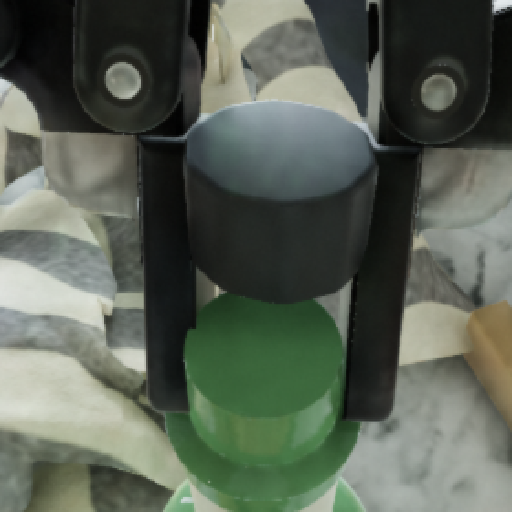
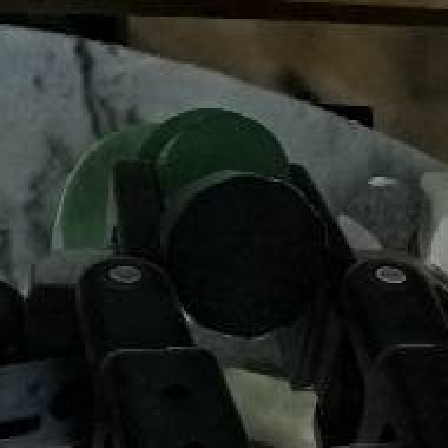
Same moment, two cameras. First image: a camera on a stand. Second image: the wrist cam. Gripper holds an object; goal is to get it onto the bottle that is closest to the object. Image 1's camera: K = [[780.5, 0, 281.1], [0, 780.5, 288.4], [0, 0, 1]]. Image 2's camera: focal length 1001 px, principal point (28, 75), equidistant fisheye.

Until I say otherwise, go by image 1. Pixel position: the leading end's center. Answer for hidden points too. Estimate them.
(277, 244)
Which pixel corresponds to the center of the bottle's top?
(263, 346)
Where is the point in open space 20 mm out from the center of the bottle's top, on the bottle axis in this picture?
(263, 244)
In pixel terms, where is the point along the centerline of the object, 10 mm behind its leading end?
(280, 180)
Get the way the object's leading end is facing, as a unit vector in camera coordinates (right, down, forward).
[-0.04, 0.73, 0.68]
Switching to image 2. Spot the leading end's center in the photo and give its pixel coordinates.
(228, 247)
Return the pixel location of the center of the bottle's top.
(228, 176)
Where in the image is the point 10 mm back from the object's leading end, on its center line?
(241, 255)
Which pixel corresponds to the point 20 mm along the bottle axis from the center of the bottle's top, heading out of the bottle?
(256, 156)
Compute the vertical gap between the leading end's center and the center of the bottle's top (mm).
6
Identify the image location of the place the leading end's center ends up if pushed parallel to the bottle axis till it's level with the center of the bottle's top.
(220, 249)
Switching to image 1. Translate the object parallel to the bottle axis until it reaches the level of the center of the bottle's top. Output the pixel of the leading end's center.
(276, 275)
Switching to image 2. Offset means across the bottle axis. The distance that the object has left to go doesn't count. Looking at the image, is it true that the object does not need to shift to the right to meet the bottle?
No
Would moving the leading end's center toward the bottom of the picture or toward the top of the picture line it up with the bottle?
Up
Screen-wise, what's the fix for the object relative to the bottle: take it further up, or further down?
Take it further up on the screen.
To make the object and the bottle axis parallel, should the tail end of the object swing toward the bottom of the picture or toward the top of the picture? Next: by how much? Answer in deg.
10° up
